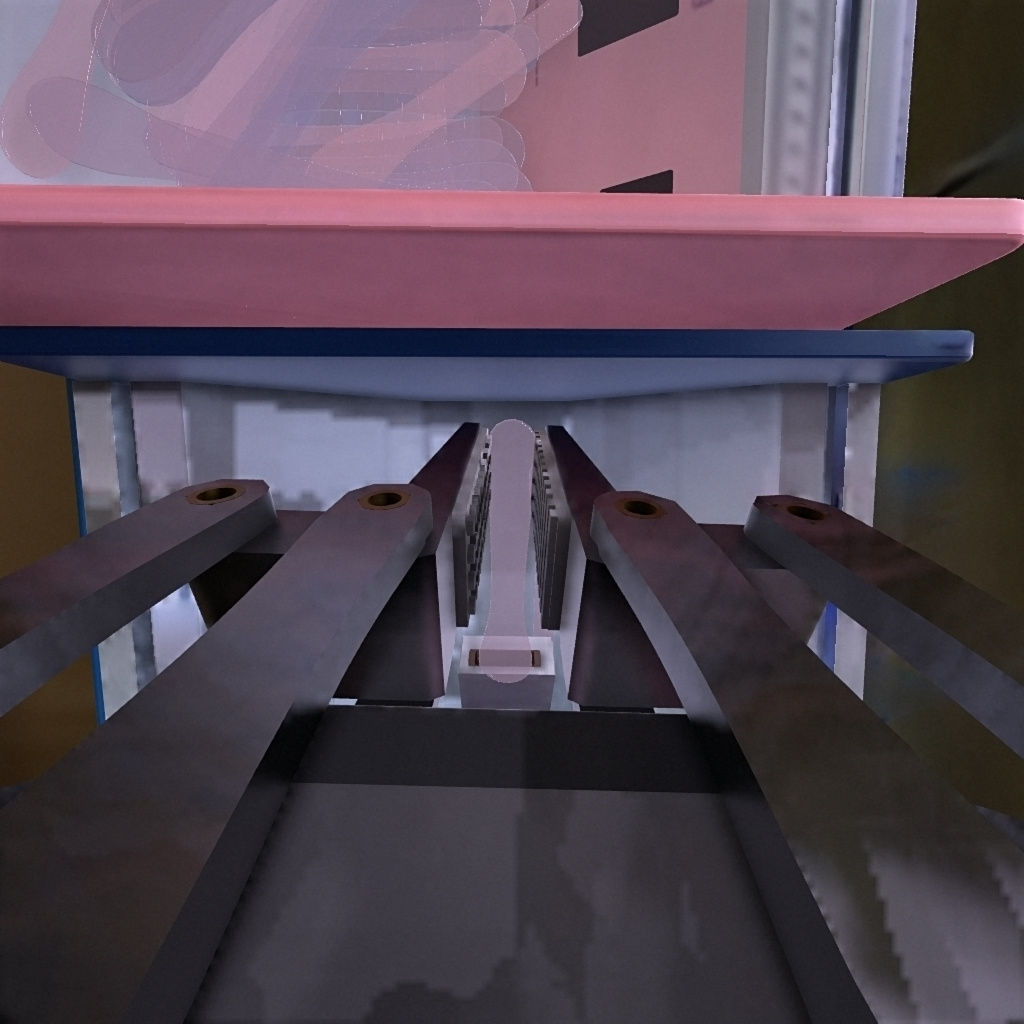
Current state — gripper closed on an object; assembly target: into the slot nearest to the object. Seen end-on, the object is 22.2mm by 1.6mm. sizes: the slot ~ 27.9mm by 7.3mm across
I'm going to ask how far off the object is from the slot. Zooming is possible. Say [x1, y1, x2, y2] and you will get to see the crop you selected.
[380, 550, 590, 760]
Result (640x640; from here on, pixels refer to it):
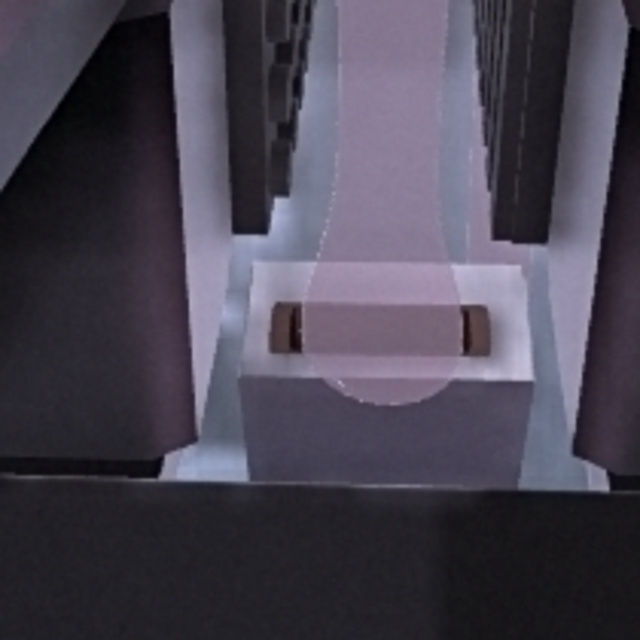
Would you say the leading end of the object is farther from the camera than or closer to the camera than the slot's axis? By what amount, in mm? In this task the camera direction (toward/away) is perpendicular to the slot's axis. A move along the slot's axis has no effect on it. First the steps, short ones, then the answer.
Leading end at [379, 400], slot at [380, 329]
Gap along the axis ≈ 1.4 mm
Pushed straight in, it lands at [379, 405]
Its miss has a component of 76.5 px closer to the camera
Scale that way ≈ 6.18 px/mm
Offset = 76.5 / 6.18 = 12.4 mm
Answer: 12.4 mm closer
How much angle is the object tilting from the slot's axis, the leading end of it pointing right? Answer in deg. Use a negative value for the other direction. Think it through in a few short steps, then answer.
Leading end at [379, 400]
50 mm back along its center line: [387, 172]
If it were straight, that would be at [384, 174]
The difference has a component of 3.2 px right
At about 8.36 px/mm, that's 3.2 / 8.36 = 0.4 mm
Its rear end leans asin(0.4 / 50) = 0° that way
Answer: 0
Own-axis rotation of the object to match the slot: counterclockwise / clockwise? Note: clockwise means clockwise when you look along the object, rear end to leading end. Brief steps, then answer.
Across its leading end, its midline runs from [346, 396] to [412, 404]
Matched to the slot, that would run from [346, 399] to [412, 401]
So it's rolled about 6° clockwise
Answer: Counterclockwise
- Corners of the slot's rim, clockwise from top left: [291, 306], [469, 309], [471, 352], [287, 349]
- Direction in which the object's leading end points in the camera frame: [-0.03, 0.81, 0.59]
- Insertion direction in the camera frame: [-0.02, 0.80, 0.60]
